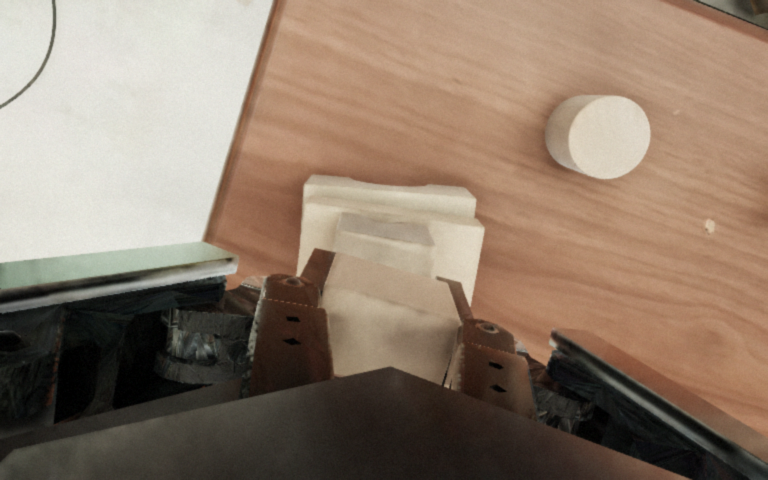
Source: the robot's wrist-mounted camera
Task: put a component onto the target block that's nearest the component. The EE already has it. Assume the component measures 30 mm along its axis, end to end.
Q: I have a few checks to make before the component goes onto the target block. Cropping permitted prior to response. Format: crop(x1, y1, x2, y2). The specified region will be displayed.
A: crop(280, 170, 510, 400)
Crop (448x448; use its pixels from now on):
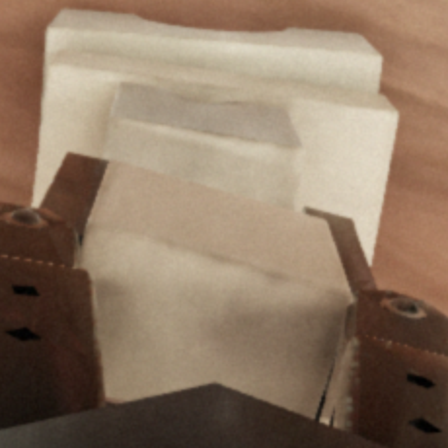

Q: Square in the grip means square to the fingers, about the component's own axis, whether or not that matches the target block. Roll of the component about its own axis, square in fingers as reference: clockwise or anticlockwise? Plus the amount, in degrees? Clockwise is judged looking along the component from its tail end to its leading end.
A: 3° clockwise

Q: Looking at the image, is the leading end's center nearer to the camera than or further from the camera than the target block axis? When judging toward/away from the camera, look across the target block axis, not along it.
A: Further

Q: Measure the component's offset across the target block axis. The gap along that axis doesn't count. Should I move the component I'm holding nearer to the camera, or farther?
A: I should move it nearer.

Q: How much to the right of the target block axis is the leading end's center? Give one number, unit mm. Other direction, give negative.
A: -0.5

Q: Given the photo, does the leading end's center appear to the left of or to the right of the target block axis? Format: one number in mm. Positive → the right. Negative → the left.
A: -0.5

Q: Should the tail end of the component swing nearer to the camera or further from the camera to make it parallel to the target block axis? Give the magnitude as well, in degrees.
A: 1° further

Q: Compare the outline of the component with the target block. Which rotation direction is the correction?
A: Counterclockwise

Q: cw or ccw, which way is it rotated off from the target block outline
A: cw

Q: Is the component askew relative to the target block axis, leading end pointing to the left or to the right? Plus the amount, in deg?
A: 1° right
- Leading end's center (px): [189, 291]
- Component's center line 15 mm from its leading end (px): [187, 332]
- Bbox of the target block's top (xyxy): [77, 114, 308, 334]
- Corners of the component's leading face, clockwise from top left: [110, 157], [329, 218], [265, 418], [53, 361]
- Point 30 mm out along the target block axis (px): [193, 297]
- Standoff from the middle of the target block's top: 23.4 mm
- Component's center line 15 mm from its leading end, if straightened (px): [190, 334]
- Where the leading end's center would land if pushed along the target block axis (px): [188, 236]
